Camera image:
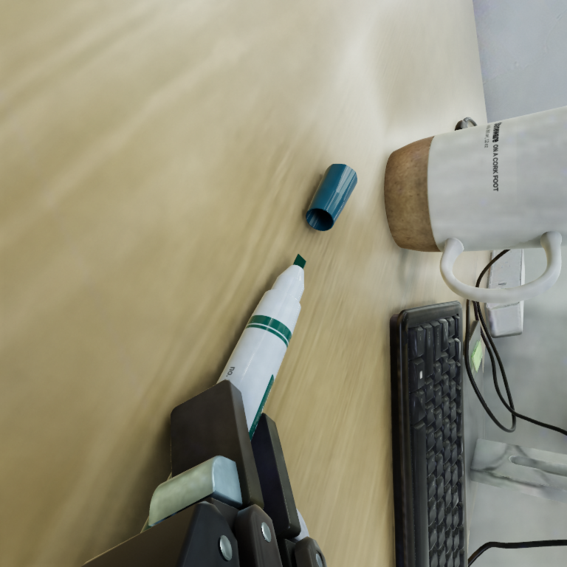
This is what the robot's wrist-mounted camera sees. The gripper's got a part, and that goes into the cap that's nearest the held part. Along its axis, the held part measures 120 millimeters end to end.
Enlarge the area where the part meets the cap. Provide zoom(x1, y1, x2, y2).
zoom(260, 180, 380, 300)
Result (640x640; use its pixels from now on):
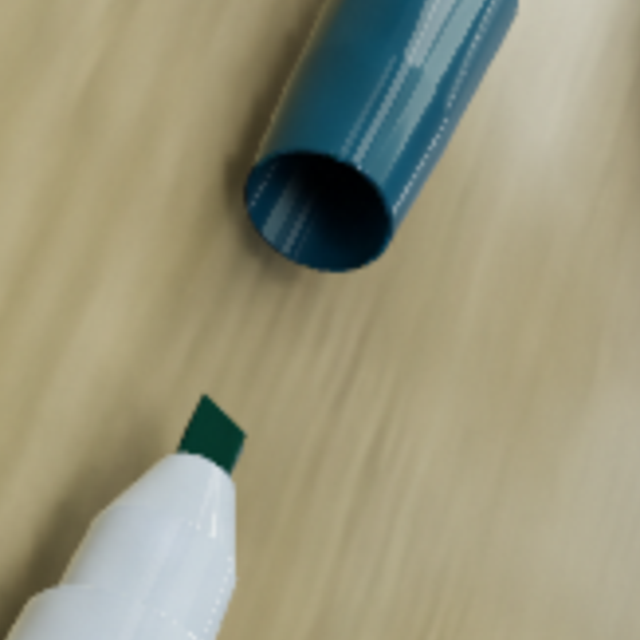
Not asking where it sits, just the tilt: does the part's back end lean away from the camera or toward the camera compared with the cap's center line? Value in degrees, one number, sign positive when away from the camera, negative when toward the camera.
2.4
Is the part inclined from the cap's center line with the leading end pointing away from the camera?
no
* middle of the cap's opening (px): [317, 212]
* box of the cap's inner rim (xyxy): [247, 152, 388, 269]
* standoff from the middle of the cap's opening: 25.6 mm
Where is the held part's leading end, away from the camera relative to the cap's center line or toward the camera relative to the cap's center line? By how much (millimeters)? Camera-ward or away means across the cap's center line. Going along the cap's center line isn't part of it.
toward, 0.6 mm
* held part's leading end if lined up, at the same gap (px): [216, 412]
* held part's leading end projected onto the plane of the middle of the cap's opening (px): [318, 206]
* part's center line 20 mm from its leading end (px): [129, 599]
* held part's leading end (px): [216, 406]
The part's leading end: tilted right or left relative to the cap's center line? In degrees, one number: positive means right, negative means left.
-1.9
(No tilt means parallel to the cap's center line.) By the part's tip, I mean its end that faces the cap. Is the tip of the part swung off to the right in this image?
No.
